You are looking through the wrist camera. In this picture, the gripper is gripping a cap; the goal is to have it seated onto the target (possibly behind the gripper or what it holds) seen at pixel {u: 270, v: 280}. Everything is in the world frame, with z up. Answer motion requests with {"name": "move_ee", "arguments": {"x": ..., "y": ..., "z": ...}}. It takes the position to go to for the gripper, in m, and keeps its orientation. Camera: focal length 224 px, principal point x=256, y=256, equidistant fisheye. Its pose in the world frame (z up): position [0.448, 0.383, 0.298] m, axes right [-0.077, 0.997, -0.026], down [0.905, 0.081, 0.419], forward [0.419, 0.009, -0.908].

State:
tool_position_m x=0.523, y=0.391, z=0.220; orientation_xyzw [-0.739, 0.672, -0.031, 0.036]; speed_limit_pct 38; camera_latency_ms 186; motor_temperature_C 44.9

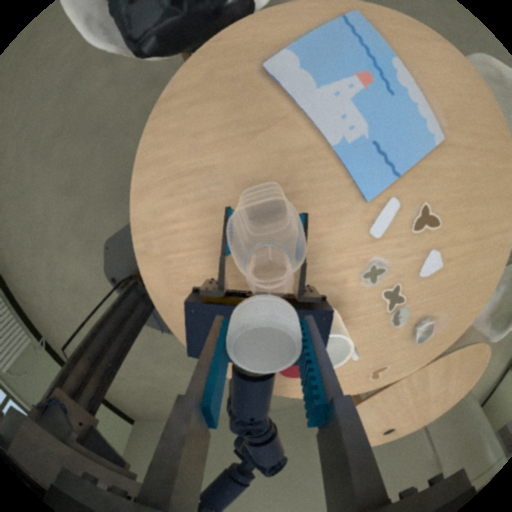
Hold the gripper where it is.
{"name": "move_ee", "arguments": {"x": 0.523, "y": 0.391, "z": 0.220}}

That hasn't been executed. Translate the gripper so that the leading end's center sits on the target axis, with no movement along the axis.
{"name": "move_ee", "arguments": {"x": 0.515, "y": 0.394, "z": 0.220}}
